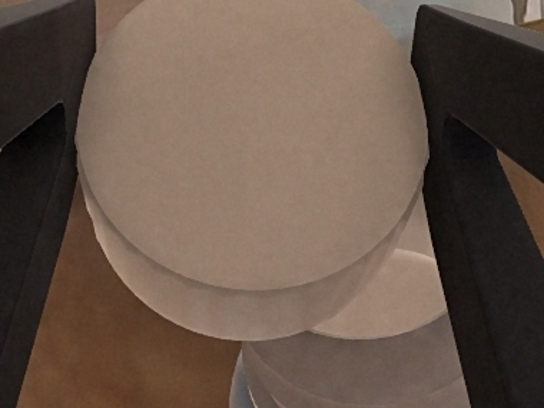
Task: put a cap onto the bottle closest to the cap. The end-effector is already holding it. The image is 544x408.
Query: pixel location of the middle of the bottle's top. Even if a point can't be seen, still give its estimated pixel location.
[359, 217]

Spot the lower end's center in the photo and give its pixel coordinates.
[249, 156]

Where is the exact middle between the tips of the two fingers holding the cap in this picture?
[255, 46]

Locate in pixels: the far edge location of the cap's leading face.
[242, 26]

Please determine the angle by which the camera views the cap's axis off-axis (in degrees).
27.4

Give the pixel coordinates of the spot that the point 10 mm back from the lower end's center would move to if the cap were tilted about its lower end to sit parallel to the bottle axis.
[235, 90]

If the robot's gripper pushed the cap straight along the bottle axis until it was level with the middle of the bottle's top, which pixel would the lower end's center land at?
[264, 224]

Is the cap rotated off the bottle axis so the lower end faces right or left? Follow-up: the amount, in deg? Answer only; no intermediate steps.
10.6° left

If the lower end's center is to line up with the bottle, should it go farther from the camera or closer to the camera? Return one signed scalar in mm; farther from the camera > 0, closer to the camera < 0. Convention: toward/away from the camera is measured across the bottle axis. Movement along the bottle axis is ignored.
-2.2

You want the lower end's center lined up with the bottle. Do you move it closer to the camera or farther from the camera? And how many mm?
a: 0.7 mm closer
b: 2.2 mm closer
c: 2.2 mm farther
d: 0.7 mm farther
b

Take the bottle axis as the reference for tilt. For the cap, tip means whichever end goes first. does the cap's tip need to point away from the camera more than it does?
no

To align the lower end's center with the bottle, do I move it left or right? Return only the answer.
Right

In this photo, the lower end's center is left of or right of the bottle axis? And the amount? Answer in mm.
12.6 mm left

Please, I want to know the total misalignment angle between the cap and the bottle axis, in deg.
25.8
